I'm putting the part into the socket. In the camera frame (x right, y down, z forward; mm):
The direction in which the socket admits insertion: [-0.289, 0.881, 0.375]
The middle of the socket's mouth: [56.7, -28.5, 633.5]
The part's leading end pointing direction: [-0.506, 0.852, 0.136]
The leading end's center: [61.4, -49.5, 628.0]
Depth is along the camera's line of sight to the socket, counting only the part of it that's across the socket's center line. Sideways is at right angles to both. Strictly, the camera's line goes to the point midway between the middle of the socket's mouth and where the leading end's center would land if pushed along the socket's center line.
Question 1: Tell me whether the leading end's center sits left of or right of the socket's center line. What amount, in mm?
2.2 mm left
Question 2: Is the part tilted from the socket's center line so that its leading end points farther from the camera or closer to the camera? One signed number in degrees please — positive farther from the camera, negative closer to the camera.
-15
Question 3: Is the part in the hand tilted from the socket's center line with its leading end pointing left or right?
left
